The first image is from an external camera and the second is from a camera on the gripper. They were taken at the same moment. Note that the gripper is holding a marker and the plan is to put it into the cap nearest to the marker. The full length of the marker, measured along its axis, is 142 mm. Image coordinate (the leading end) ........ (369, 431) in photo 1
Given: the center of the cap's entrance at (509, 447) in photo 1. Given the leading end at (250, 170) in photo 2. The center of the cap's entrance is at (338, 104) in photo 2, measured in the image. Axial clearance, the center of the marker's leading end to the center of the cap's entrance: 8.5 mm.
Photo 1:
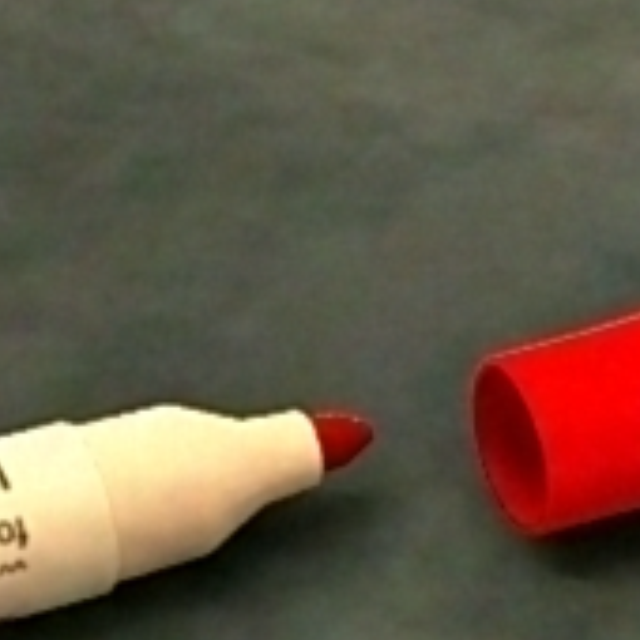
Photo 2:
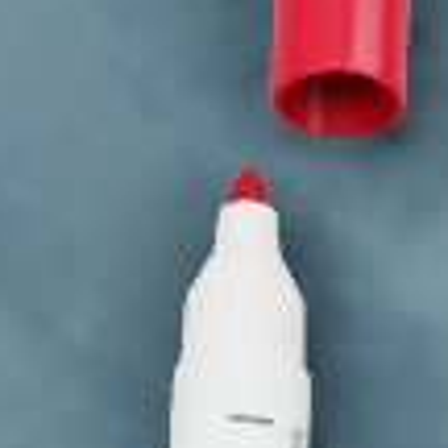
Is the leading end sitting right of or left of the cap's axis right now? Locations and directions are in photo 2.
Left
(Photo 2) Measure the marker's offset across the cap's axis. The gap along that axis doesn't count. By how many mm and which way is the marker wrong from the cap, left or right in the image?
9.6 mm left
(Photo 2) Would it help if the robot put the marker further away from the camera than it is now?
No
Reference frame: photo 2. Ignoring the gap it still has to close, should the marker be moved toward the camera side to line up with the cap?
Yes
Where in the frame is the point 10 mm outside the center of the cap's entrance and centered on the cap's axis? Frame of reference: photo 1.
(401, 476)
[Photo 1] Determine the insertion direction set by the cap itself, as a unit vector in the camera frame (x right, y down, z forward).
[0.89, -0.25, 0.38]
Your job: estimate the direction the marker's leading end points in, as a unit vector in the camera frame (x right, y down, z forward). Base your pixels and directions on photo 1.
[0.88, -0.25, 0.41]
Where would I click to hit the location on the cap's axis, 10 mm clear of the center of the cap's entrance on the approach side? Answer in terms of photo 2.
(335, 178)
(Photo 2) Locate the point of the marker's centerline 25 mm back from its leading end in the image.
(242, 368)
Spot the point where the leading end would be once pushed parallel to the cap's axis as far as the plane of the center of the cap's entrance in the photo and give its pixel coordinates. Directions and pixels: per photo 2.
(254, 108)
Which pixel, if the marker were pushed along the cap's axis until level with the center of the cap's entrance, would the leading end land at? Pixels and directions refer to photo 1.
(460, 407)
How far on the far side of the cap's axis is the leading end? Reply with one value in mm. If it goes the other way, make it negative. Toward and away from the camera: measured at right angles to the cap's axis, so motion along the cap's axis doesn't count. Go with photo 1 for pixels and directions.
8.7
